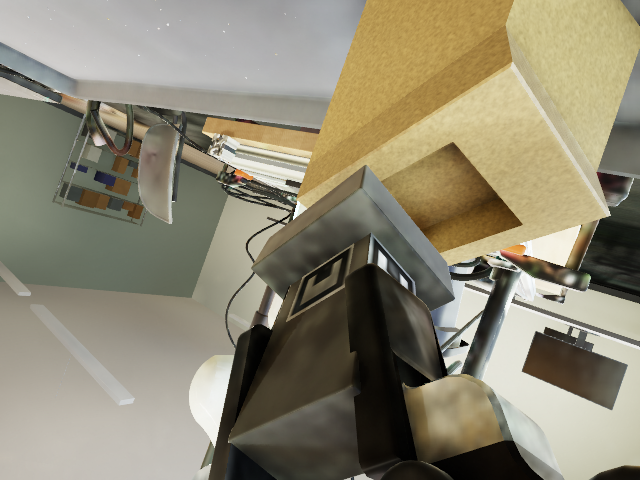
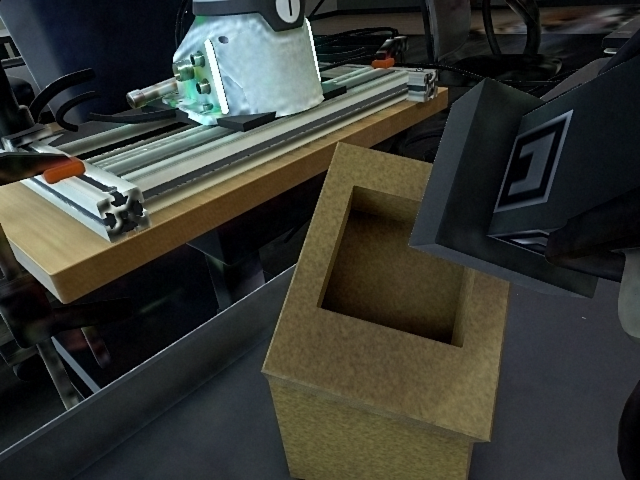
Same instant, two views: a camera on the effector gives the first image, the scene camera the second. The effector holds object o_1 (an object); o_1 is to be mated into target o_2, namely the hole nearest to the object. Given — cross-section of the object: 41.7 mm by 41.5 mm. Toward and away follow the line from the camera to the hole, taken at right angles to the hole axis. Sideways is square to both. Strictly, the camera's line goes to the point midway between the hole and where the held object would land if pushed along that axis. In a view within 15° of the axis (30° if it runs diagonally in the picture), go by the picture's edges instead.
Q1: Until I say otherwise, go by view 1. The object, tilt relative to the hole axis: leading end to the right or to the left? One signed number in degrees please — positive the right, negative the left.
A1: -3
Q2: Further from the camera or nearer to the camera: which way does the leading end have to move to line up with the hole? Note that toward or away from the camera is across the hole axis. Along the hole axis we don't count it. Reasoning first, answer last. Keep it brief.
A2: View 1: leading end at (355, 250), hole at (431, 212)
View 2: leading end at (498, 199), hole at (403, 260)
Let g be the gap along the axis, d the offset away from view 1's camera, and s the offset to the right in view 1
s ≈ -23.8 mm
In view 1 it looks 12.7 mm out along the axis: 0.73 g + 0.67 d + 0.08 s = 12.7
In view 2 it looks 16.9 mm across the axis (right is positive): -0.84 d - 0.54 s = 16.9
Solving: g = 24.4 mm, d = -4.8 mm
So: further
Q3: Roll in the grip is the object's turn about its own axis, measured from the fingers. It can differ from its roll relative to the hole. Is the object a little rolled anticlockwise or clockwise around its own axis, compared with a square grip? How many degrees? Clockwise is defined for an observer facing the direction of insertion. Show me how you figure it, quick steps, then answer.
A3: Across its leading end, its midline runs from (313, 203) to (394, 292)
Square in the fingers, that would run from (313, 202) to (393, 293)
So it's rolled about 1° anticlockwise
So: 1° anticlockwise
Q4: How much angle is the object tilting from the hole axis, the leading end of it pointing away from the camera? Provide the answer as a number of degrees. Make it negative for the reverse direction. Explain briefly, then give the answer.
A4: If it were straight, the object would be seen about 54° from end-on
It's seen about 31° from end-on
Its back end leans 54 - 31 = 23° nearer to the camera, so its leading end points further from the camera
So: 23
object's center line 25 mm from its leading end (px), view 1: (347, 297)
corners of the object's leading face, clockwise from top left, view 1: (268, 237), (365, 162), (447, 262), (347, 318)
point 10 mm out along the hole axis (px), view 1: (430, 233)
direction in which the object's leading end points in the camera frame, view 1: [0.17, -0.49, 0.86]
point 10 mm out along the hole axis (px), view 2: (409, 247)
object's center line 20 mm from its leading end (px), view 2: (543, 187)
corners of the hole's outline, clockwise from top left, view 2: (353, 184), (484, 217), (463, 348), (316, 306)
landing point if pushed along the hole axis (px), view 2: (472, 235)
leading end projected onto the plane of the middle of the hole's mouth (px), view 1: (365, 197)
